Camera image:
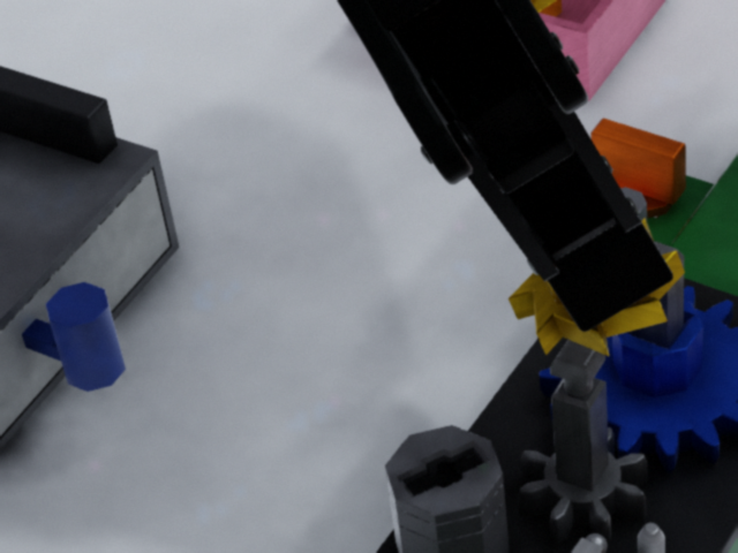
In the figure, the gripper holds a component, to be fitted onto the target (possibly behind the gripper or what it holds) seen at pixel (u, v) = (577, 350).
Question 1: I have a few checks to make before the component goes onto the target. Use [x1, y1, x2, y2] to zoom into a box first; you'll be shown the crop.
[448, 190, 738, 480]
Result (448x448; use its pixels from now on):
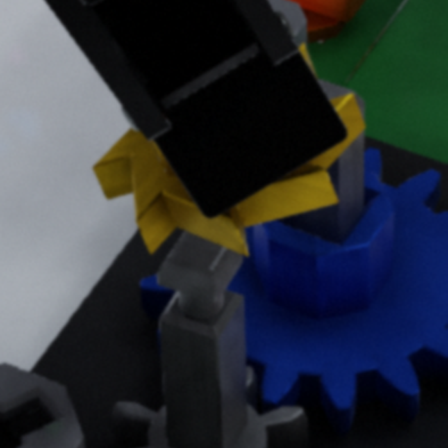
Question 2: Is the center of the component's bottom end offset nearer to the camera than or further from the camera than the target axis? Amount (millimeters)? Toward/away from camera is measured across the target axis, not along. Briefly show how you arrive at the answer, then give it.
Lower end at [235, 165], target at [199, 248]
Gap along the axis ≈ 14.5 mm
Pushed straight on, it lands at [238, 250]
Its miss has a component of 3.3 px nearer to the camera
Scale that way ≈ 6.01 px/mm
Offset = 3.3 / 6.01 = 0.5 mm
Answer: nearer, 0.5 mm
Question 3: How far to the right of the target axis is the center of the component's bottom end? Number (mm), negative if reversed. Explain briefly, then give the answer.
Lower end at [235, 165], target at [199, 248]
Gap along the axis ≈ 14.5 mm
Pushed straight on, it lands at [238, 250]
Its miss has a component of 38.9 px to the right
Scale that way ≈ 8.36 px/mm
Offset = 38.9 / 8.36 = 4.7 mm
Answer: 4.7
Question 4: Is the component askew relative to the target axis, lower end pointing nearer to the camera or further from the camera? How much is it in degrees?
nearer, 2°
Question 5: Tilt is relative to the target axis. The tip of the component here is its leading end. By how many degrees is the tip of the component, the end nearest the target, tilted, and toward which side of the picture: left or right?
15° to the right
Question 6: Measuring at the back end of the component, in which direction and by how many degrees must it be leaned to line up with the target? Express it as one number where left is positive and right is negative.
-15°
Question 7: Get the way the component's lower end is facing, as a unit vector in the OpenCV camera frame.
[0.36, 0.70, 0.62]
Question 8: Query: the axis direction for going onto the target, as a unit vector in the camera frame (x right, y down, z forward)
[0.10, 0.71, 0.69]
